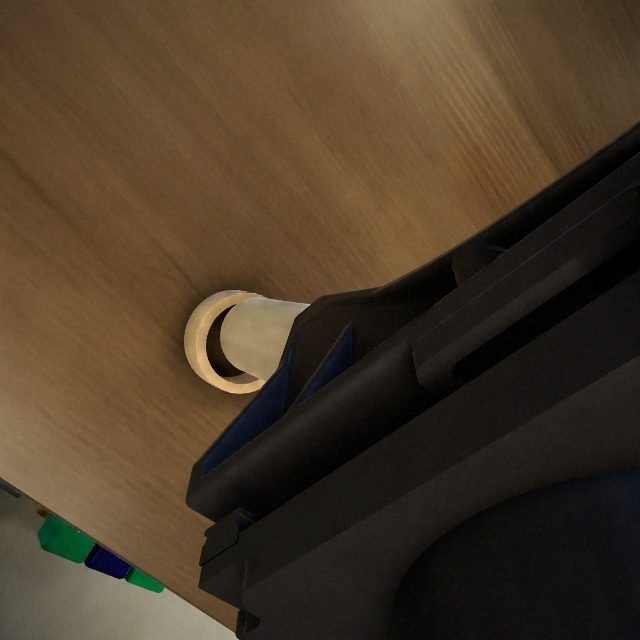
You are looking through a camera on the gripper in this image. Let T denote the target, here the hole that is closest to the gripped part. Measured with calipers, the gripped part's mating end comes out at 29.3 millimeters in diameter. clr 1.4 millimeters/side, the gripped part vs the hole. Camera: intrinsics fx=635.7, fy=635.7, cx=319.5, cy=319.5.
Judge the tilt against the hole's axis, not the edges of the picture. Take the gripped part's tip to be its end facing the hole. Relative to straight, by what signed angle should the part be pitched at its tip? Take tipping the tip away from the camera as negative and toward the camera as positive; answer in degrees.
+5°

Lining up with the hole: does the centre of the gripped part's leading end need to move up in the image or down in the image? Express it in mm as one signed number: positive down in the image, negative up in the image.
4.5

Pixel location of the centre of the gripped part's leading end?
(256,335)

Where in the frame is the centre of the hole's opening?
(245,343)

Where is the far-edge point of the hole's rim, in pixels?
(279,355)

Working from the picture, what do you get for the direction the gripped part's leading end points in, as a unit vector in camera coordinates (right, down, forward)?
[-0.44, -0.09, 0.89]

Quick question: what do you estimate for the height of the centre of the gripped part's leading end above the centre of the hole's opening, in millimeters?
6.6 mm

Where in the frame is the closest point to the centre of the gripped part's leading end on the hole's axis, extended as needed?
(252,346)

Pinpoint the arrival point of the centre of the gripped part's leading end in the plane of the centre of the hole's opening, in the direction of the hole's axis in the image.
(248,332)
